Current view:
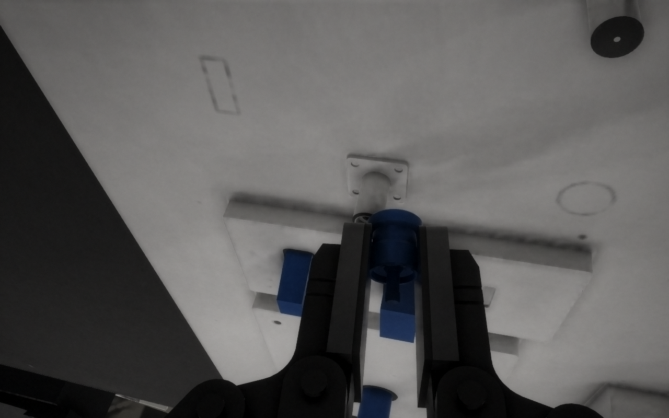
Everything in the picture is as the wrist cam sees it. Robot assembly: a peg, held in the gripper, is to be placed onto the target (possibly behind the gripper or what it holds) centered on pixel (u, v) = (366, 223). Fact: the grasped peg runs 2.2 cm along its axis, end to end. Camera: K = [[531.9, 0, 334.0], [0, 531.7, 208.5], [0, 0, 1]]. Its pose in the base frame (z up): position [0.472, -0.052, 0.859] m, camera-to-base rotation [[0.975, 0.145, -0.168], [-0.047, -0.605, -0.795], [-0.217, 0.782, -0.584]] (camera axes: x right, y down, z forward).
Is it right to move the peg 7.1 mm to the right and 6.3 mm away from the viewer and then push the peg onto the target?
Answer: Not yet. That move goes the wrong way. Tilt the peg's tail end 8 degrees to the left and 6 degrees toward the viewer, pivoting on its leading end. Shift the peg 7.1 mm to the left and 6.3 mm away from the viewer. Then slide it straight on.
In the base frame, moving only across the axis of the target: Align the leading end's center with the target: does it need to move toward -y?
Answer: yes
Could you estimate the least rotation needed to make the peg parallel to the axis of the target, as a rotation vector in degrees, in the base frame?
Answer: [-6, -8, 0]
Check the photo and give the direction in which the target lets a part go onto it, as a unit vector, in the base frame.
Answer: [0.00, 0.00, -1.00]
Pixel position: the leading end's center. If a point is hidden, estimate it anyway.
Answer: x=394, y=222
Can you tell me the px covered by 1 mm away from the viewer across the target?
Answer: 2.1
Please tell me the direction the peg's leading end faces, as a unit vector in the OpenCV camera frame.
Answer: [0.08, -0.86, 0.51]
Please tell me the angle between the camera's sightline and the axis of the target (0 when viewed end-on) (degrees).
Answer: 55 degrees
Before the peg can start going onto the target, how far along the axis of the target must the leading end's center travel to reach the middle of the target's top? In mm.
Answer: 2.1 mm
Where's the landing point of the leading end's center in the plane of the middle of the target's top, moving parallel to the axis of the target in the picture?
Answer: x=395, y=215
